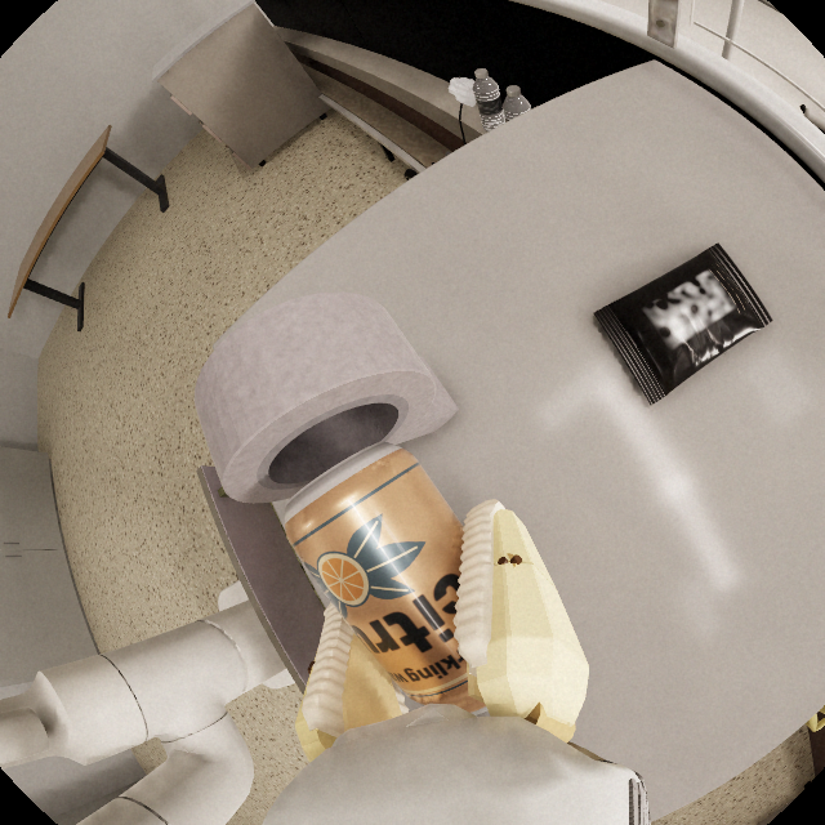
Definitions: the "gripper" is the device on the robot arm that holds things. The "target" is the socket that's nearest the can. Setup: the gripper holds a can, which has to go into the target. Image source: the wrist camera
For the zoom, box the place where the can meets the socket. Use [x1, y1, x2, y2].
[120, 310, 610, 800]
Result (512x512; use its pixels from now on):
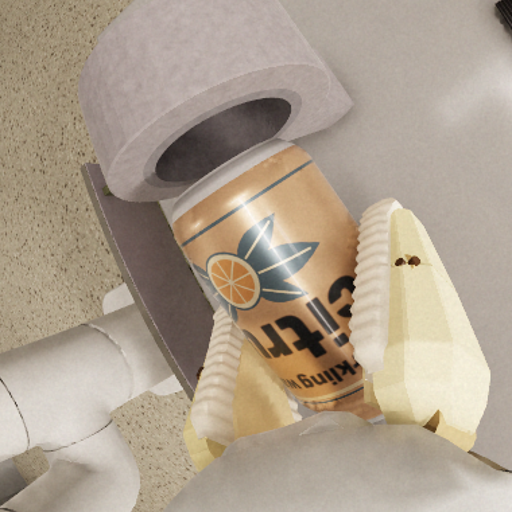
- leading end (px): (225, 172)
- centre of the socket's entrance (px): (225, 143)
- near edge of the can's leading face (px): (221, 164)
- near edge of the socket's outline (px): (212, 115)
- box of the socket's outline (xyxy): [155, 97, 290, 182]
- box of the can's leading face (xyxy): [170, 135, 279, 206]
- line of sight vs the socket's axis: 70.5 degrees
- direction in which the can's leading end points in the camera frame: [-0.57, -0.81, 0.14]
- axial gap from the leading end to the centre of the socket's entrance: 12.6 mm
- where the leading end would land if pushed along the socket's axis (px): (212, 146)
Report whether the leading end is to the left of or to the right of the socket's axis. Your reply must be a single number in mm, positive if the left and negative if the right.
+5.6
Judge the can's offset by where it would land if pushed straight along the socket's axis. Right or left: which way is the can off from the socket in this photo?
It's off to the left.
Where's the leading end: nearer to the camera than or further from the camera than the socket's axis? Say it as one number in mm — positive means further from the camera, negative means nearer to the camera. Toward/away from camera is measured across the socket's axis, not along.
-4.5
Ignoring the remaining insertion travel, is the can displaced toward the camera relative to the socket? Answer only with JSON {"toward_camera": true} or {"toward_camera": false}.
{"toward_camera": true}
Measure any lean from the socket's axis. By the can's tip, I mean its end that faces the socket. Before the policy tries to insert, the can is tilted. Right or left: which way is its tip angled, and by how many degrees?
Left, 5.0 degrees
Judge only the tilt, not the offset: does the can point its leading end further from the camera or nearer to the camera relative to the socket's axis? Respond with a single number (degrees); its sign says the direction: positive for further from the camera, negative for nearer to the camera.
-9.1
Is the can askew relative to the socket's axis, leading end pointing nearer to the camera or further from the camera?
nearer
